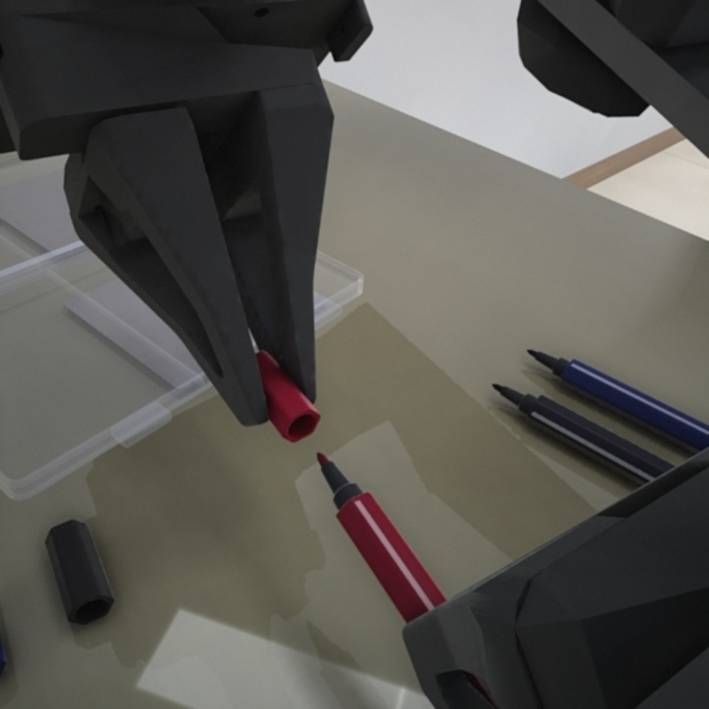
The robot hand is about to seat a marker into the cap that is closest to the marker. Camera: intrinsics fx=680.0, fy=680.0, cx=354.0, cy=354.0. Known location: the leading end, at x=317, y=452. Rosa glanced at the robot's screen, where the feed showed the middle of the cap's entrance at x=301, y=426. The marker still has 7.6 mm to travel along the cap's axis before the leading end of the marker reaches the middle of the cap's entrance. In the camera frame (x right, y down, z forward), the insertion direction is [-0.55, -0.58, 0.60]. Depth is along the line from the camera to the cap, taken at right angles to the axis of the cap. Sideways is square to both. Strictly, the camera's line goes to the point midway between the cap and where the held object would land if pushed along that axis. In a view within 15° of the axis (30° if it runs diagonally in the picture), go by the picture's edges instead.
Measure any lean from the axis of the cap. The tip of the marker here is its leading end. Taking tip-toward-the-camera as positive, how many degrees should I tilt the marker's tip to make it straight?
-4.9 degrees
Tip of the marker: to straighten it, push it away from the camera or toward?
Away
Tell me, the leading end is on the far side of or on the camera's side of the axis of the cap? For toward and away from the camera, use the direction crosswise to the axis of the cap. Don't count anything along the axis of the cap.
far side
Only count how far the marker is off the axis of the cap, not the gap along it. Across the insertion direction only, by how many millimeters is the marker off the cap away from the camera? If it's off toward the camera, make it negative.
+2.3 mm
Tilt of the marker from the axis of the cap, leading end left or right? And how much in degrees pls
right, 2.8°
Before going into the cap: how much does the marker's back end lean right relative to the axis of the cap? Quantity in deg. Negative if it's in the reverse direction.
-2.8
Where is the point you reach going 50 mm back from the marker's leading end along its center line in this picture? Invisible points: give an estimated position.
x=436, y=624
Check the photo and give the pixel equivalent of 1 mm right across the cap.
3.9
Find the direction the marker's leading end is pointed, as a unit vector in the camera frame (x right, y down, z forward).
[-0.53, -0.65, 0.54]
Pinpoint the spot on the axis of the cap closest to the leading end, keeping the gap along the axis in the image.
x=317, y=446
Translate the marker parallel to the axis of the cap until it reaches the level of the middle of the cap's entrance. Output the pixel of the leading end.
x=302, y=432
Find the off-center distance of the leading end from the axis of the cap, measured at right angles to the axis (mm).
2.5 mm
